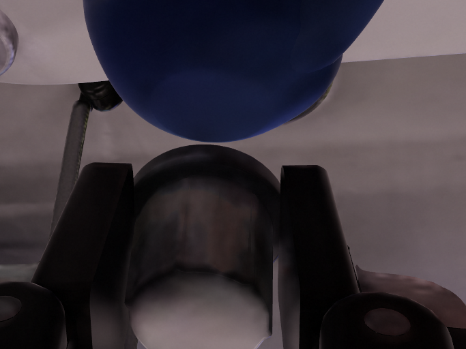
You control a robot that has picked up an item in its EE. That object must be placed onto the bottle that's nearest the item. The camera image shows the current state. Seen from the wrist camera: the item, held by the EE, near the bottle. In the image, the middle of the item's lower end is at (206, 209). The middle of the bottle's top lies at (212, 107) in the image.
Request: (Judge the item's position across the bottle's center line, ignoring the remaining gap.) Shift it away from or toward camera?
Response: Away
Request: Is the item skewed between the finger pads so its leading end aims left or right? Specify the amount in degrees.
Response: 1° right
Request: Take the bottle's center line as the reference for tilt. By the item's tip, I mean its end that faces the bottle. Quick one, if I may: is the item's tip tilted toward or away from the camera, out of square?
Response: Away
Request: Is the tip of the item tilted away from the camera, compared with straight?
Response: Yes
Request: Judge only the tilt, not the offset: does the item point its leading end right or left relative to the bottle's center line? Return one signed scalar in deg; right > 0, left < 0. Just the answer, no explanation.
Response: 0
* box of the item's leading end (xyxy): [125, 142, 288, 270]
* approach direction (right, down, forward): [0.08, -0.78, 0.62]
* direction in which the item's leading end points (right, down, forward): [0.07, -0.50, 0.86]
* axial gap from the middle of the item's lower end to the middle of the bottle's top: 25 mm
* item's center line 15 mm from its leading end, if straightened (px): (200, 298)
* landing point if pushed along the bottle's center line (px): (214, 89)
